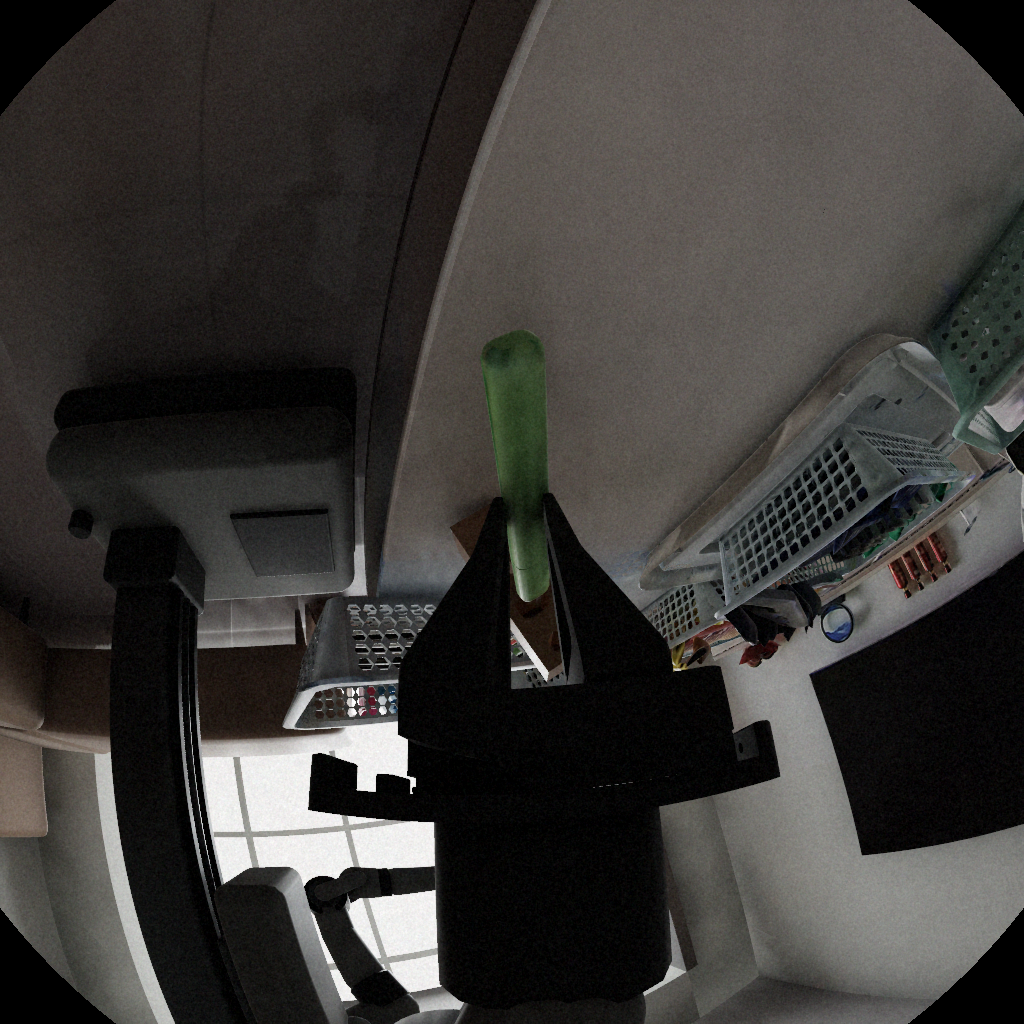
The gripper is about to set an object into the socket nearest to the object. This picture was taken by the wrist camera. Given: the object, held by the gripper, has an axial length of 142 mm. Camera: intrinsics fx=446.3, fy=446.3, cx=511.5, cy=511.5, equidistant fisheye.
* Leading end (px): (533, 591)
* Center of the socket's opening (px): (533, 603)
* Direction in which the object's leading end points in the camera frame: [0.07, 0.57, 0.82]
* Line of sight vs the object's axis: 25°
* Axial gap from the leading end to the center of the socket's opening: 19.7 mm
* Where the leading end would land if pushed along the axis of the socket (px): (533, 603)
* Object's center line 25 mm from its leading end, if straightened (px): (532, 572)

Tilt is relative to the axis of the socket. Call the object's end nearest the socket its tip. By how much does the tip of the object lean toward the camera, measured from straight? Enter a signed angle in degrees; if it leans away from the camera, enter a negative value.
5°

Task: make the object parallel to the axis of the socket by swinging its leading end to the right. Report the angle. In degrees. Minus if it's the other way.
-1
